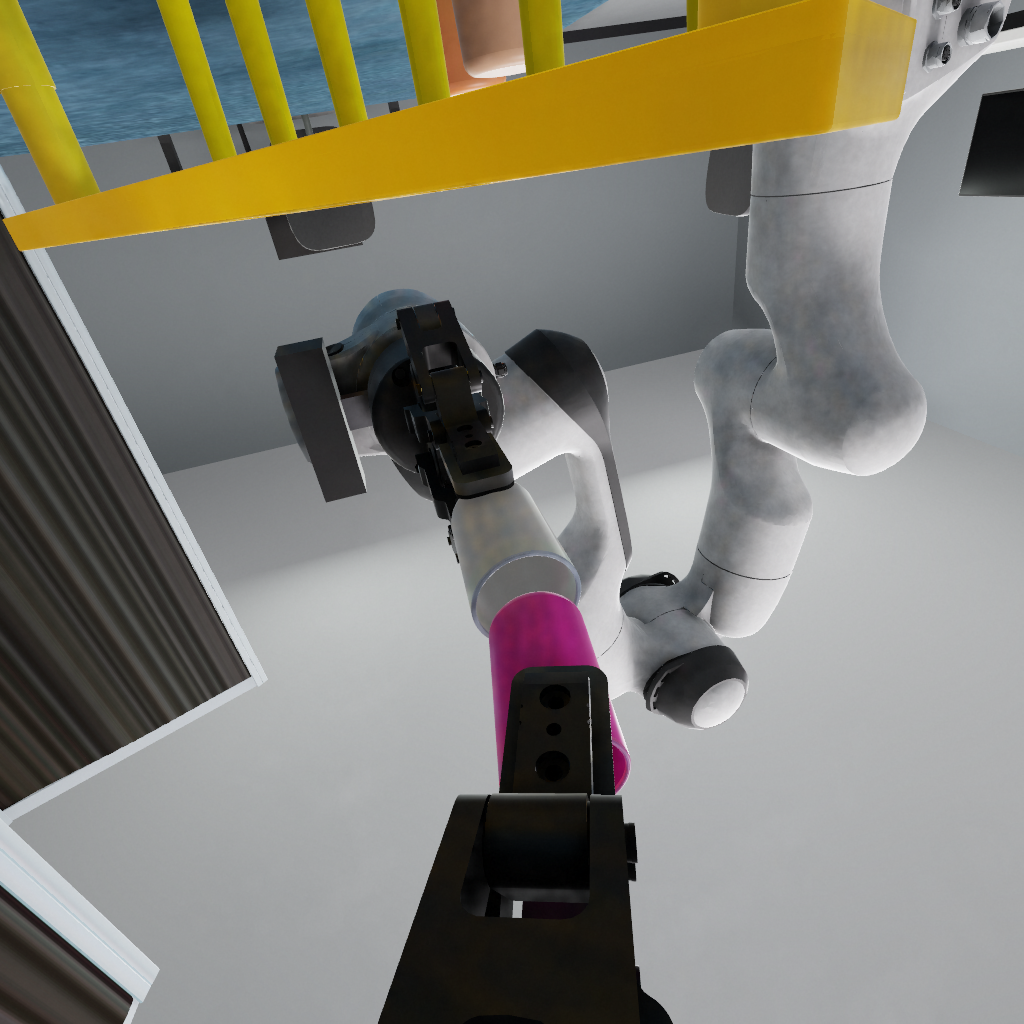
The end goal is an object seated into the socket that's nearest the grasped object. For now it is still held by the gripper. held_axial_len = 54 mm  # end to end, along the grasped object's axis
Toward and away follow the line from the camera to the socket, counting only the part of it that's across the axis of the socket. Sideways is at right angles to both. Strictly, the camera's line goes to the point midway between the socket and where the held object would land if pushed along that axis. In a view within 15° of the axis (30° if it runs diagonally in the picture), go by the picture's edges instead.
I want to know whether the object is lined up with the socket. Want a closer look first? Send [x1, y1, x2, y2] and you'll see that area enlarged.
[410, 500, 610, 700]
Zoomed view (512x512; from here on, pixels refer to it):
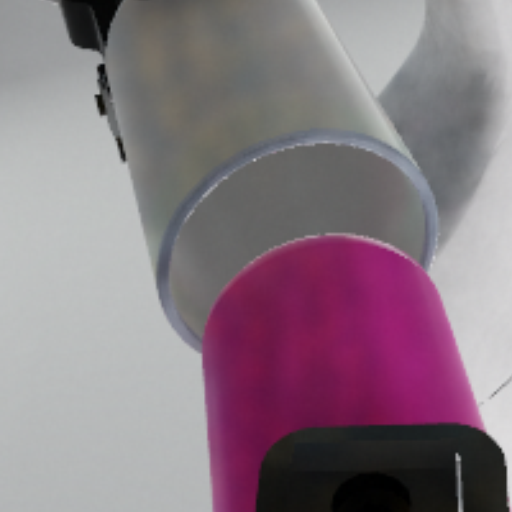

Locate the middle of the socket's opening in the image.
(301, 258)

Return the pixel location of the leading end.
(318, 314)

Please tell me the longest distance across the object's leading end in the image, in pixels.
222 px

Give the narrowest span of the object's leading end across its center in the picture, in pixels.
165 px

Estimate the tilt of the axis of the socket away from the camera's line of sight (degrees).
41 degrees

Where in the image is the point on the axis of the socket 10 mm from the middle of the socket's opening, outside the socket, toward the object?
(326, 309)

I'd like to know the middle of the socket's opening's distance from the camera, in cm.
18.3 cm

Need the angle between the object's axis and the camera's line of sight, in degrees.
43 degrees

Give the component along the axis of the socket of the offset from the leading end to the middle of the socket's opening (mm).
3.2 mm

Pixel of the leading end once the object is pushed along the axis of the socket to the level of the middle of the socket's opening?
(311, 298)

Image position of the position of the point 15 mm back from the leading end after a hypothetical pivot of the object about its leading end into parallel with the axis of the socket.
(357, 397)

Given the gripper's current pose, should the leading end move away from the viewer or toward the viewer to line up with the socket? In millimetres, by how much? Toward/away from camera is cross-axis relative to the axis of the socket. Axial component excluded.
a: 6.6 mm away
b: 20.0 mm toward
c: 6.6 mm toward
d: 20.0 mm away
c

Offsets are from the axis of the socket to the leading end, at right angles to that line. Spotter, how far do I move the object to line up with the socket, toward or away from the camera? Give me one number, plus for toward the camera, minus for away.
+6.6 mm
